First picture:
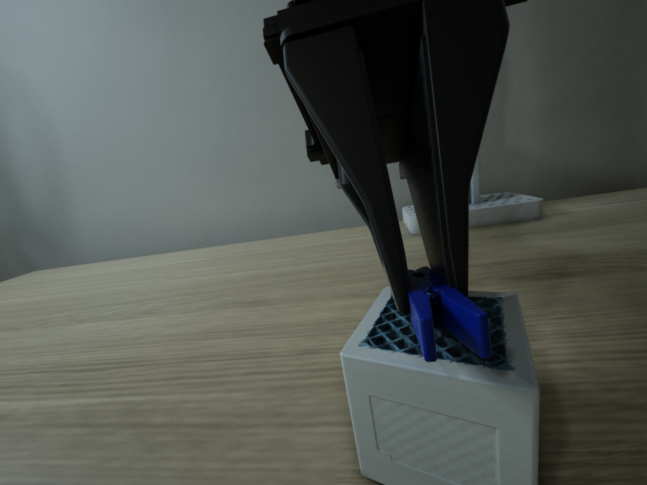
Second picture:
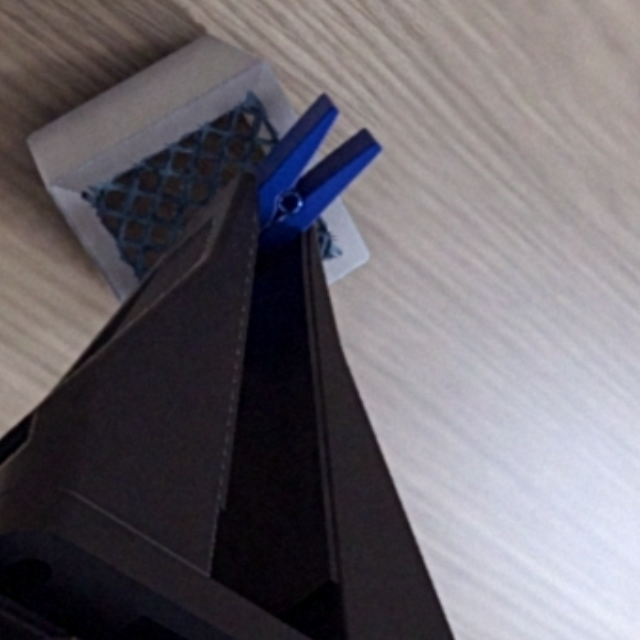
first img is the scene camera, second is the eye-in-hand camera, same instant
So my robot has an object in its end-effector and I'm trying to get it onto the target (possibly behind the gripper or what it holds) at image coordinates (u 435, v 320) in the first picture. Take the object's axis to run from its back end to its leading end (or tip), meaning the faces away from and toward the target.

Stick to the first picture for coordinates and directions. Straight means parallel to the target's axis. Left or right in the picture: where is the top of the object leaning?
Left
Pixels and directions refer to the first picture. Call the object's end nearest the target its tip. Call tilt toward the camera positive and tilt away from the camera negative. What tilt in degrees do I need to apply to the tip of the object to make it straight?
-10°
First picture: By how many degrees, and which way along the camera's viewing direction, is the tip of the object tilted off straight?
10° toward the camera
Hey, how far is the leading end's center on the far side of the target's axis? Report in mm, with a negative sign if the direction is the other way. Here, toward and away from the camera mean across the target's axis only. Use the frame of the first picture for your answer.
-5
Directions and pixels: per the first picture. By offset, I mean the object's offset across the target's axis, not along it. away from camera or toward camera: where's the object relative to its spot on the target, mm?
toward camera, 5 mm
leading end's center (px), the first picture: (429, 316)
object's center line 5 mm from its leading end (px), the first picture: (427, 296)
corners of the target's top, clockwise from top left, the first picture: (384, 285), (518, 292), (542, 394), (336, 354)
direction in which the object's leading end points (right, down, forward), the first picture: [0.14, 0.99, 0.07]
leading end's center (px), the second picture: (252, 217)
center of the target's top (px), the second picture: (218, 224)
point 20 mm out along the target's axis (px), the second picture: (250, 259)
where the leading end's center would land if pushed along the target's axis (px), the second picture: (245, 210)
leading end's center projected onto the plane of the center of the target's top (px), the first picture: (430, 330)
